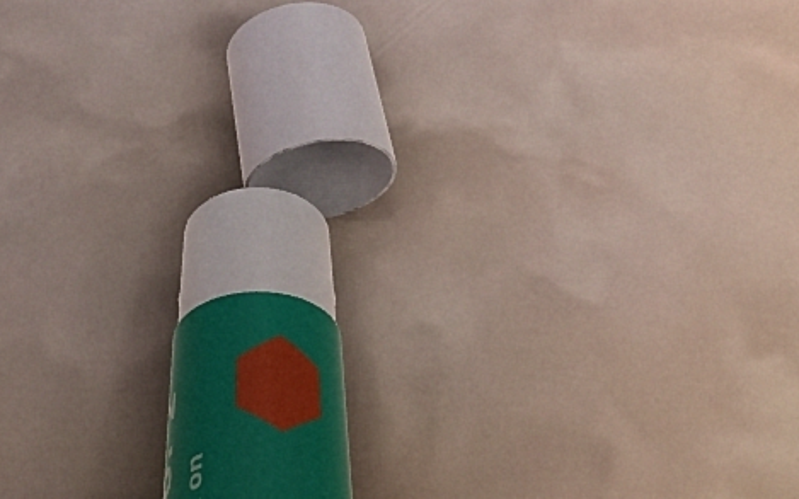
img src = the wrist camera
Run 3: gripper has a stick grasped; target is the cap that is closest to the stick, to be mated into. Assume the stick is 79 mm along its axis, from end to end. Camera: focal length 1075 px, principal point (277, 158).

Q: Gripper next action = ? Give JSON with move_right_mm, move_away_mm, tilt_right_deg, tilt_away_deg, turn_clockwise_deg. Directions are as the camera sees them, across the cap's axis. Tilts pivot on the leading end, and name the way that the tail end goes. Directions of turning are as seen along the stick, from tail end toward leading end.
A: {"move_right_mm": 9.0, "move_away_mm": -0.6, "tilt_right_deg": 6, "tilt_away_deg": 12, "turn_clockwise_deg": 0}
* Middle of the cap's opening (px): (320, 181)
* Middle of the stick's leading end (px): (256, 234)
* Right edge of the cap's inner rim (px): (393, 169)
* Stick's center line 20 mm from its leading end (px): (257, 372)
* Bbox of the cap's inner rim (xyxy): [249, 140, 392, 218]
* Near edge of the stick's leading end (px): (248, 185)
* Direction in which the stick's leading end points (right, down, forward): [-0.02, -0.71, 0.70]
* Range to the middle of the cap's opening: 13.5 cm
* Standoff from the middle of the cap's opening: 5.7 mm
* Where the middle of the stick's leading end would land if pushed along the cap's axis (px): (251, 195)
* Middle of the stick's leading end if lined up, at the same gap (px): (328, 220)
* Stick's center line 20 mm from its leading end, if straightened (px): (279, 388)
